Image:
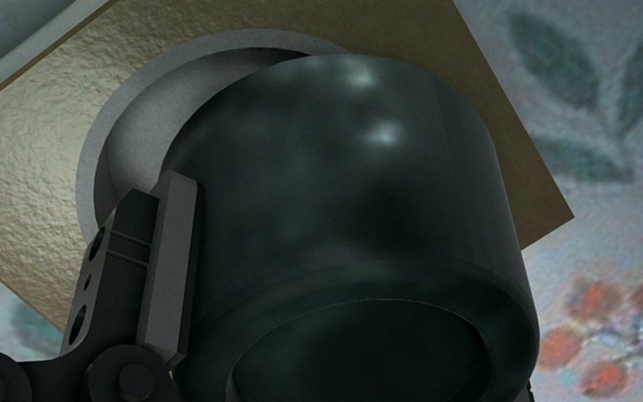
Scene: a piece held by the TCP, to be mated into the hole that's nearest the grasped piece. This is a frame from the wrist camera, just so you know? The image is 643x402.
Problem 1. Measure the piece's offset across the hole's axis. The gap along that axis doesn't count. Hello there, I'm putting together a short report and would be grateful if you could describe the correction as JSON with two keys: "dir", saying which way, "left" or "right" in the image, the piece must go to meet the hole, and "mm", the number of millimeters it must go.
{"dir": "left", "mm": 16.2}

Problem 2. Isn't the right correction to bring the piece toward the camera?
No

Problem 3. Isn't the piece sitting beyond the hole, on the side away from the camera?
No

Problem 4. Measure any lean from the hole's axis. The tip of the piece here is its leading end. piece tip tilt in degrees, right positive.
5

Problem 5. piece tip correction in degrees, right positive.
-5

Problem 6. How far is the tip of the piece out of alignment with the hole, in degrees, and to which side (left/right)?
5 degrees, right

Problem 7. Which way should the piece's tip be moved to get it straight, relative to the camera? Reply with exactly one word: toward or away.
away

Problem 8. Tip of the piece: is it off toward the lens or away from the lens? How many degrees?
Toward the lens, 12°

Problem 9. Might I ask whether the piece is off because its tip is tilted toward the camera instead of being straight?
Yes
